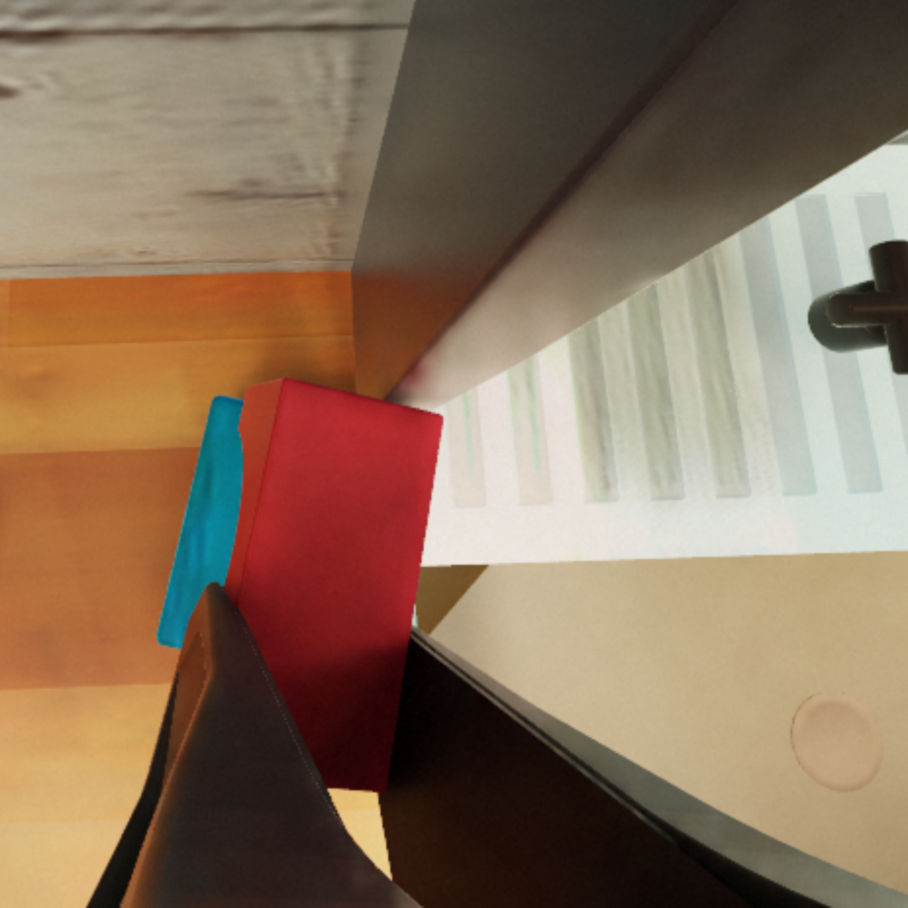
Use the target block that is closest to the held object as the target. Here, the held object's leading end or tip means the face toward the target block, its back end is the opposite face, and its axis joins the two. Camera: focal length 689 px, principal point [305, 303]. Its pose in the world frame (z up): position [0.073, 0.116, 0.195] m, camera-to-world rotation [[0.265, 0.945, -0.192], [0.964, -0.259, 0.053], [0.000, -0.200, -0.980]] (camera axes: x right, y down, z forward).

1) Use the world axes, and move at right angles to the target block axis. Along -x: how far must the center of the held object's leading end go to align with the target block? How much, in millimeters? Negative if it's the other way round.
4.1
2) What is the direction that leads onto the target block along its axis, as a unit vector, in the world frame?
[0.00, 0.00, -1.00]
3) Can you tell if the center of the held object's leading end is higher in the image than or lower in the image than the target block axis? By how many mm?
lower, 1.6 mm
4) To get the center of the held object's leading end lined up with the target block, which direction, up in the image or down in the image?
up
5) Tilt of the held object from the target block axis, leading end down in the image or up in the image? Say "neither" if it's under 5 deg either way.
neither
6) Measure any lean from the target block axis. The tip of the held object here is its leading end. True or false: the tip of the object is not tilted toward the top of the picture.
False
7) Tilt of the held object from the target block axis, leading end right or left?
left
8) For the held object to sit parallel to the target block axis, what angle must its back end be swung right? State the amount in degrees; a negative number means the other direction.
-17
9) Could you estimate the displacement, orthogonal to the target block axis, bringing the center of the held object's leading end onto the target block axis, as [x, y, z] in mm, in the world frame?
[-4.1, -8.8, 0.0]
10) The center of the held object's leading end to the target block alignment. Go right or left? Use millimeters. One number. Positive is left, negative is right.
9.6
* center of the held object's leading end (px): [285, 550]
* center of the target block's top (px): [246, 529]
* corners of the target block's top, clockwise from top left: [211, 394], [334, 420], [283, 675], [153, 645]
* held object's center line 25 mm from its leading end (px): [326, 577]
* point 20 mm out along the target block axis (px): [238, 541]
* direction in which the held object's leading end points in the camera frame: [-0.30, 0.16, 0.94]
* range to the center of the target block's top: 16.7 cm
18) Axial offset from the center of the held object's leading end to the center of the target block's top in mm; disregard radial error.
Can't tell exactly from nearly end-on: roughly 10 to 28 mm. A look from the side would help.
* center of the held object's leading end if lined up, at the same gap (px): [237, 541]
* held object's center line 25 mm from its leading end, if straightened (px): [281, 573]
